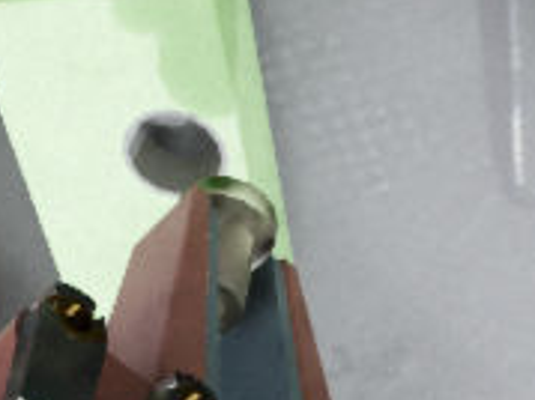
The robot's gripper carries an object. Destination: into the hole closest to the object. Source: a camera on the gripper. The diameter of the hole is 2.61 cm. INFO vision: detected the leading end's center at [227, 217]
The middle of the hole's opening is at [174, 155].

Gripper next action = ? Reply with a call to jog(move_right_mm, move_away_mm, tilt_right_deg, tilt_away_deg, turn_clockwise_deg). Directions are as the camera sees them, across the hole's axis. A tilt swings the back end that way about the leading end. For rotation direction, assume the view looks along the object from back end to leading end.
jog(-17.5, 10.0, 1, 0, 0)
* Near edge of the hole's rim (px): [185, 117]
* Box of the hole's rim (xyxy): [128, 115, 220, 193]
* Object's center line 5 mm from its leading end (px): [223, 231]
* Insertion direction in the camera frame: [0.17, -0.47, 0.87]
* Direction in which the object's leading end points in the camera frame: [0.19, -0.46, 0.87]
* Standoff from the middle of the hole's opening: 29 mm
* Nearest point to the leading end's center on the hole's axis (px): [147, 224]
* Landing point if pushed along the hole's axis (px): [244, 146]
